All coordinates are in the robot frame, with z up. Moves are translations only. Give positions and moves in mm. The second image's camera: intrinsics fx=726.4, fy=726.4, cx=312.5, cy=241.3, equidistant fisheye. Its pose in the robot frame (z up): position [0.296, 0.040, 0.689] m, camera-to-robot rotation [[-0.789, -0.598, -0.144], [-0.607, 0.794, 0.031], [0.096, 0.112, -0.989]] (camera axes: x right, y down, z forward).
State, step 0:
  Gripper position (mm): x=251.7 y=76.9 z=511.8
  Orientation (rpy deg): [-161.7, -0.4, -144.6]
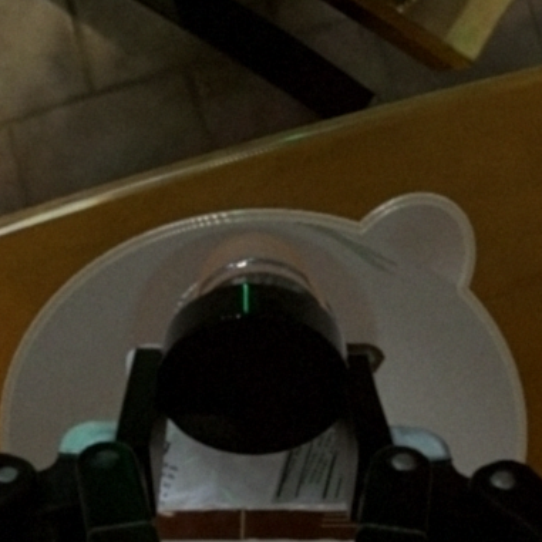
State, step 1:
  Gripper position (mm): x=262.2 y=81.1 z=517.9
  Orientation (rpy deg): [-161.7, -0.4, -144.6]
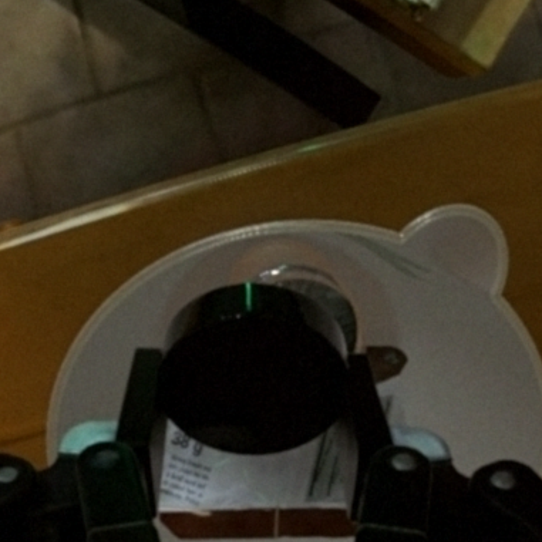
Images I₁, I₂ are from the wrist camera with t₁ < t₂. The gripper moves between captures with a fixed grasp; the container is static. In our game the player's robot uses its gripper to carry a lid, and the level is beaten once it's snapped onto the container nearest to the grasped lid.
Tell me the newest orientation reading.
[-161.7, -0.4, -144.6]
